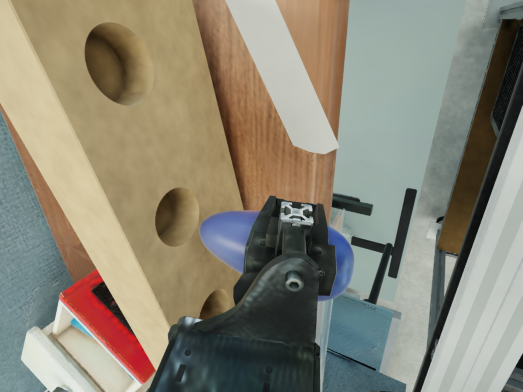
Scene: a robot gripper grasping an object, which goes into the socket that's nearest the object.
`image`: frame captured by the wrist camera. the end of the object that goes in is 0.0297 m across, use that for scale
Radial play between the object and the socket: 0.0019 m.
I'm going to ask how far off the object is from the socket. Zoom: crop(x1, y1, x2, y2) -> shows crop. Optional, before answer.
crop(80, 70, 370, 360)
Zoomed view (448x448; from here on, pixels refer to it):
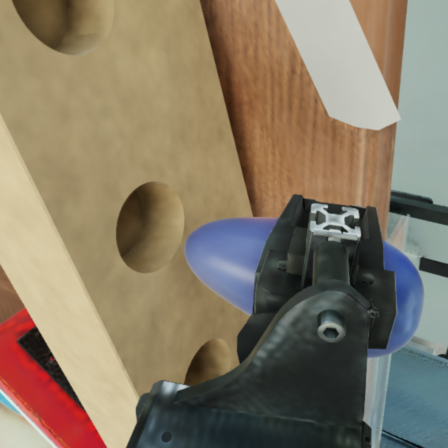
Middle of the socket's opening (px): (153, 227)
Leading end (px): (187, 242)
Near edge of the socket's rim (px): (117, 220)
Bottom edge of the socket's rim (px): (143, 274)
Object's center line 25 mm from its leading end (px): (252, 262)
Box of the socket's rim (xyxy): [116, 181, 184, 273]
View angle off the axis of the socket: 47°
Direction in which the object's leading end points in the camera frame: [-0.92, -0.23, 0.31]
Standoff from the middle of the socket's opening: 15 mm
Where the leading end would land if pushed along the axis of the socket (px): (155, 237)
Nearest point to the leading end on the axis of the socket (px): (184, 232)
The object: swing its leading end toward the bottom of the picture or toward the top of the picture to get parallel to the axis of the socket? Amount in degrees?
6° down
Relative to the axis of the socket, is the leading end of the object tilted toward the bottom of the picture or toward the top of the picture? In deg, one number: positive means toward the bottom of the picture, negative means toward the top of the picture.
-6
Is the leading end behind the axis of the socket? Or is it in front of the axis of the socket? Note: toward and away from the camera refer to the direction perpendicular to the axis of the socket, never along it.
Behind
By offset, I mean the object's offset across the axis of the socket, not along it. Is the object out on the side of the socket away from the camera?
Yes
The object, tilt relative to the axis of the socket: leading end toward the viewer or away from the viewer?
Toward
